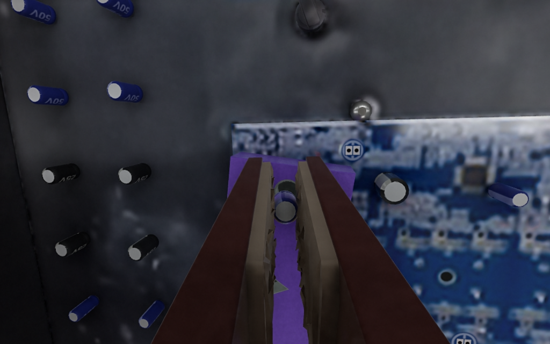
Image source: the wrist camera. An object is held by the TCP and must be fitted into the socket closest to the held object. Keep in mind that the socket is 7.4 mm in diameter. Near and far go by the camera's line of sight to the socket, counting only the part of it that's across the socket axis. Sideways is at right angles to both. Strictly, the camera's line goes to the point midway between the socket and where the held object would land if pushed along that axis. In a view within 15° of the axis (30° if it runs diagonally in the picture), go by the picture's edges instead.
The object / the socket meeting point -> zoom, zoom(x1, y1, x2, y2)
zoom(230, 150, 330, 250)
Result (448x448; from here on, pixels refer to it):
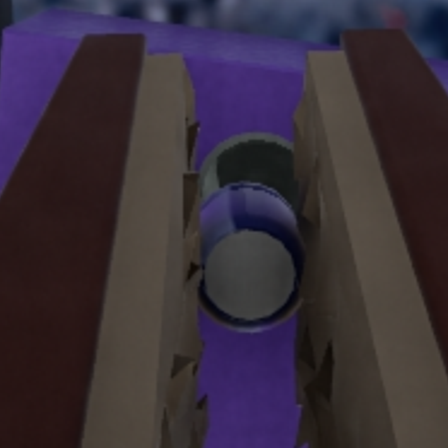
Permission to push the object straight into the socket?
Not yet. Tilt the object's tail end 5° to the left and 8° away from the viewer, pivoting on its leading end. Then slide it straight in.
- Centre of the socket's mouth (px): (258, 194)
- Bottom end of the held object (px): (245, 232)
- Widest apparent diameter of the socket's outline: 113 px
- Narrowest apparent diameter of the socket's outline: 107 px
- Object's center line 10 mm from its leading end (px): (249, 271)
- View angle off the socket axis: 16°
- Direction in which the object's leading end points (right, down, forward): [0.01, -0.09, 1.00]
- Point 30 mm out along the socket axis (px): (185, 373)
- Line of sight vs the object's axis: 11°
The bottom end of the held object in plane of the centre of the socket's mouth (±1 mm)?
No
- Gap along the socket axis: 9 mm
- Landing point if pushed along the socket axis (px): (260, 195)
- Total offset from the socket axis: 0 mm
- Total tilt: 9°
